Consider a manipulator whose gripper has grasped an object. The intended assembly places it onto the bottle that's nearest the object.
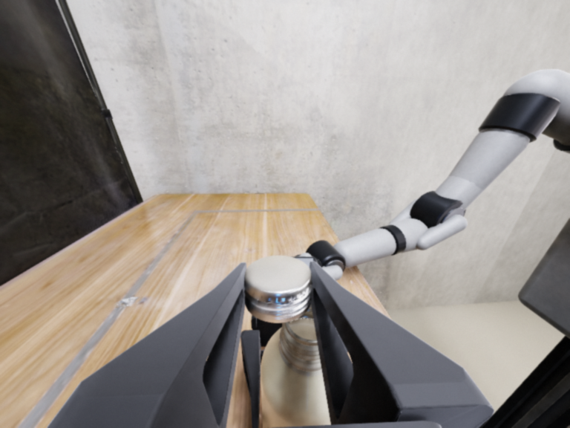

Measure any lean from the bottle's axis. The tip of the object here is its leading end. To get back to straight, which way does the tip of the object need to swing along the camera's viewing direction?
Away from the camera
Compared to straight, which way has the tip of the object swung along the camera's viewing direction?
Toward the camera
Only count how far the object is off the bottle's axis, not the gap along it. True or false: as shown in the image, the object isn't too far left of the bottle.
False
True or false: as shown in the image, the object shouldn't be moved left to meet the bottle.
True
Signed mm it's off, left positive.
20 mm
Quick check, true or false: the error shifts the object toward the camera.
True
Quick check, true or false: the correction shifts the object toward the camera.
False
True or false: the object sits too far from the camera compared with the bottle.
False
